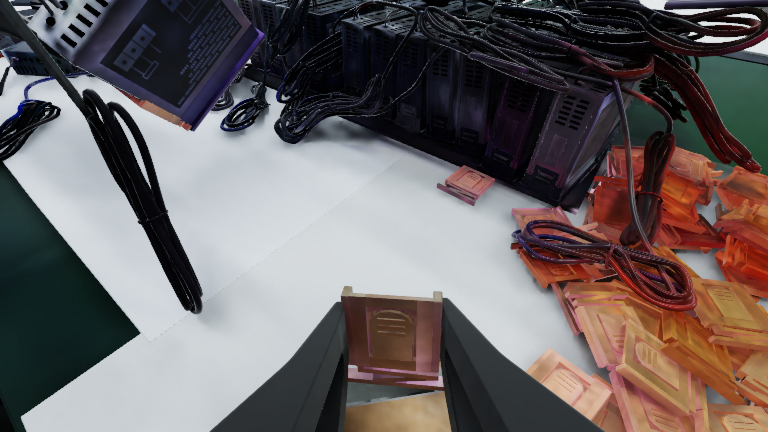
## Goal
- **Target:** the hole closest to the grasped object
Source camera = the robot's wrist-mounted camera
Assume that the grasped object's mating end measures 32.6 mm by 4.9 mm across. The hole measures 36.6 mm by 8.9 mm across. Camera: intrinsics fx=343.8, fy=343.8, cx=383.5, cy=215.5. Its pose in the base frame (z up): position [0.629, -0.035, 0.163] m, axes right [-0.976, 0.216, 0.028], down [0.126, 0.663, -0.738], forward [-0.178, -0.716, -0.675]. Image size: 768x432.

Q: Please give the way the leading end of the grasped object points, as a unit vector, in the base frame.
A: [0.00, 0.29, -0.96]
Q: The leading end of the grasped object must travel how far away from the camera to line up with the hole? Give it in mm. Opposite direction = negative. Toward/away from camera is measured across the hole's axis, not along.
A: 0.3
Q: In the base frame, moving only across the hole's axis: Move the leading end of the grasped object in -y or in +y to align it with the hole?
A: -y
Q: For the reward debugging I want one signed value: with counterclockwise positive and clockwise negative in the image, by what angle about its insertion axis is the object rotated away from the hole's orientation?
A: -16°
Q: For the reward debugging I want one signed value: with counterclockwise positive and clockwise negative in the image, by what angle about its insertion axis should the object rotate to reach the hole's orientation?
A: 16°
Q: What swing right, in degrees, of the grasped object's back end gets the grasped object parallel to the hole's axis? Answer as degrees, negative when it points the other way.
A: 0
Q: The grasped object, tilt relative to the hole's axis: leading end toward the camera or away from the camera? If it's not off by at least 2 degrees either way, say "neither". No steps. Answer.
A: neither
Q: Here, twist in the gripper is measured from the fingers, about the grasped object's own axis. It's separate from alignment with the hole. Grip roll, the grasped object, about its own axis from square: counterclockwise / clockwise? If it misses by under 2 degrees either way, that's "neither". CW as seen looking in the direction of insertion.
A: clockwise
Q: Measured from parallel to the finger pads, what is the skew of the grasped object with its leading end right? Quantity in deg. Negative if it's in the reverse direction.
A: 0
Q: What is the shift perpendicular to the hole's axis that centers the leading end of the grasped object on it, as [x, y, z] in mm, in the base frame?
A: [2.8, -0.8, -0.2]
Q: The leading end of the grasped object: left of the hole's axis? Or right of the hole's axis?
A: right
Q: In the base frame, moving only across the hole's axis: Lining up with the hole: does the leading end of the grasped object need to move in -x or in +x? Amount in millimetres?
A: +x, 2.8 mm
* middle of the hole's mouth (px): [385, 387]
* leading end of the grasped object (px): [393, 380]
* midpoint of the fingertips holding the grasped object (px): [392, 314]
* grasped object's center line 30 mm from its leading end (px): [391, 310]
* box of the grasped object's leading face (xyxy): [344, 371, 444, 391]
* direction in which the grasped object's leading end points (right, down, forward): [0.03, 0.90, 0.44]
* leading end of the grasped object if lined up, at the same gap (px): [385, 380]
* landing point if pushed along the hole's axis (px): [394, 387]
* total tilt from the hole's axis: 0 degrees
